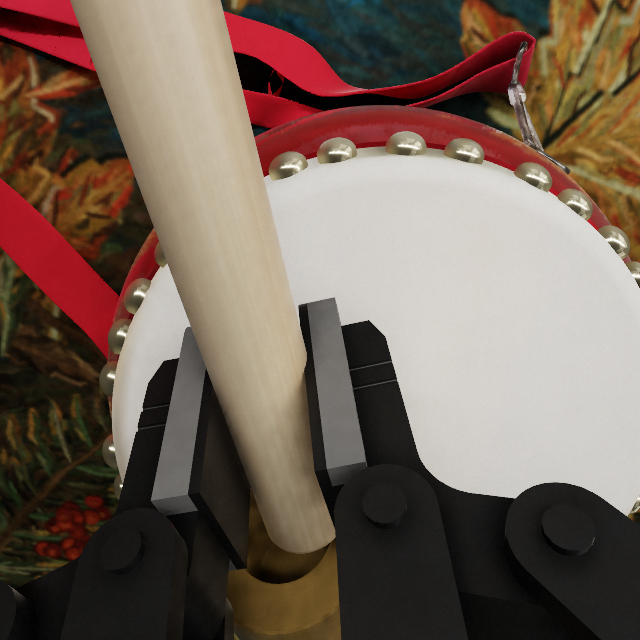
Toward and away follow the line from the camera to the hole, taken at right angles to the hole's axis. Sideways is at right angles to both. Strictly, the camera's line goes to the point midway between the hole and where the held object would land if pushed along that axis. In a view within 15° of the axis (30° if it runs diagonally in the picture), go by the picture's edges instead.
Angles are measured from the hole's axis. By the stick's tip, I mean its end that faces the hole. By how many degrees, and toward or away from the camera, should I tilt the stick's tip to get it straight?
12 degrees, away from the camera.

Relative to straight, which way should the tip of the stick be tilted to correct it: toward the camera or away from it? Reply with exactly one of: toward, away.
away

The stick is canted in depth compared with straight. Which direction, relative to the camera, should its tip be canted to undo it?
Away from the camera

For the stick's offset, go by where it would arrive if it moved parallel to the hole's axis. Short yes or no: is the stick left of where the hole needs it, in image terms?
No

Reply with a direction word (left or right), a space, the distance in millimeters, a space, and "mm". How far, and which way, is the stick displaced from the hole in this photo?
right 4.9 mm

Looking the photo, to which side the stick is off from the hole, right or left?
Right
